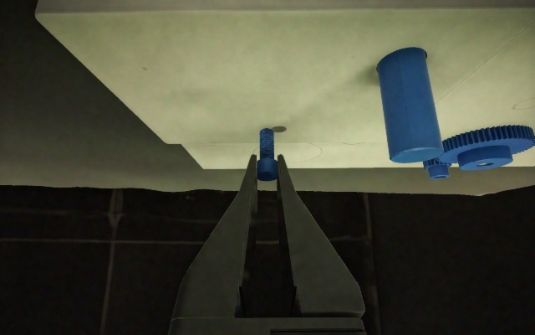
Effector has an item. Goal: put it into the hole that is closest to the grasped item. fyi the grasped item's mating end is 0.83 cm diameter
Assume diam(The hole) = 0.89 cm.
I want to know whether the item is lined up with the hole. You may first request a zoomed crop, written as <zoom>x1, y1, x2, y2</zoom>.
<zoom>220, 100, 320, 200</zoom>
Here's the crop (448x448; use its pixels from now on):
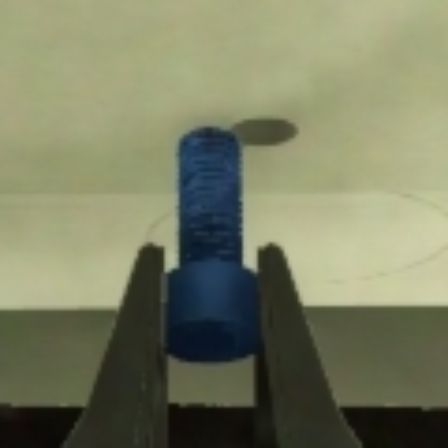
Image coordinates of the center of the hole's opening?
(263, 133)
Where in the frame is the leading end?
(209, 145)
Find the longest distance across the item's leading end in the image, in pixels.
64 px
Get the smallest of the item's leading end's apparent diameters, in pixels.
37 px
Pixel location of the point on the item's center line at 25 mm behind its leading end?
(212, 317)
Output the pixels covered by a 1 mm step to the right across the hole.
7.6
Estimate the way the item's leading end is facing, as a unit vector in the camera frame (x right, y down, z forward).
[-0.02, -0.89, 0.46]
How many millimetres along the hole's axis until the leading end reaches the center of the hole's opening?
2.2 mm
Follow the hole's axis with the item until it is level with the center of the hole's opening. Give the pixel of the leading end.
(209, 130)
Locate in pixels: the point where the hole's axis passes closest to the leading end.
(263, 148)
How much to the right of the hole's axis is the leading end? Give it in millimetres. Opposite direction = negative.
-7.1
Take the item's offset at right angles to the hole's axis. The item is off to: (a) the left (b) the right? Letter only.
a
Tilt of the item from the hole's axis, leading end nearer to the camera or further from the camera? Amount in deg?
further, 11.6°
